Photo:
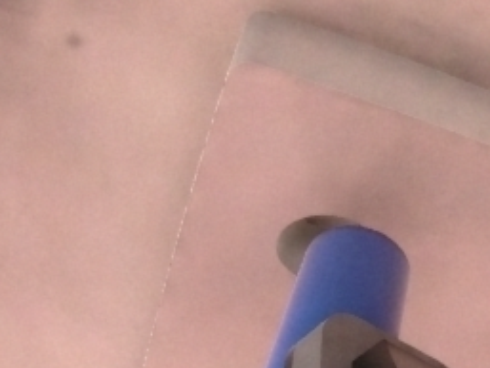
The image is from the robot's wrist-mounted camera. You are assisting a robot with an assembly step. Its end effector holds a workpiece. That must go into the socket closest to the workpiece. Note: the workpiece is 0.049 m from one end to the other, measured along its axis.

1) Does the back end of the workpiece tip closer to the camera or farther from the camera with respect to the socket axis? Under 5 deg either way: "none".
closer

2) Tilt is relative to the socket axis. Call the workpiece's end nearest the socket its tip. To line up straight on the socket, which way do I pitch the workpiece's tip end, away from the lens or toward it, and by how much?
Toward the lens, 10°

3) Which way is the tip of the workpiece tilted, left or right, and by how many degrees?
Right, 6 degrees

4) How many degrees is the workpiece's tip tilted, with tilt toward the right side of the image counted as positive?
6°

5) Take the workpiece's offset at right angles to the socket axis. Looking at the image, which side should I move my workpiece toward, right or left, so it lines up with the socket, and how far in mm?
Left, 4.7 mm

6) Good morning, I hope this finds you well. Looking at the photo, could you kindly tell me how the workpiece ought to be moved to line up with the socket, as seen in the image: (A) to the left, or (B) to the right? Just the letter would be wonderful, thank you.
A

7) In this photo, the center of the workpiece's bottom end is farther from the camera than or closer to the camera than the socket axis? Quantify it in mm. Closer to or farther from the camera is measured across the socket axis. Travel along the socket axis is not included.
7.3 mm closer

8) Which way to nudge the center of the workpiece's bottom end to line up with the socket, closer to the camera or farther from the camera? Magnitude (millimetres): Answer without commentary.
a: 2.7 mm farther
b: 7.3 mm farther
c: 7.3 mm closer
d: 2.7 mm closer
b

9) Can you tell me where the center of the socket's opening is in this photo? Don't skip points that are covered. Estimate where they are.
(328, 252)

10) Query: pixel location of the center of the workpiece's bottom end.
(357, 267)

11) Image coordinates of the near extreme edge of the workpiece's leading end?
(364, 224)

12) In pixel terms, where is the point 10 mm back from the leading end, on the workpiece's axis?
(345, 311)

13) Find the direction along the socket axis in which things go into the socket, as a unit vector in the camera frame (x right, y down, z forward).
[0.06, -0.81, 0.59]

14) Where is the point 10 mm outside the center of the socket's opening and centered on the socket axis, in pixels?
(322, 300)

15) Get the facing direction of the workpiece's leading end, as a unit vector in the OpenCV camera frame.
[0.16, -0.68, 0.72]

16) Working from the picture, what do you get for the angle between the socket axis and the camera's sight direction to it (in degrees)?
49

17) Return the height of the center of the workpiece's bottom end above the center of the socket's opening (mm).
8.8

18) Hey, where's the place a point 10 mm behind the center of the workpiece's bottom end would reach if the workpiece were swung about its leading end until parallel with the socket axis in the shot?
(352, 321)

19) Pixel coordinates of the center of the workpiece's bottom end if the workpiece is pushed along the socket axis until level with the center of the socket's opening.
(361, 224)

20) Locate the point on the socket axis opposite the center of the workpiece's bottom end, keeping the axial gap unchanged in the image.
(323, 294)
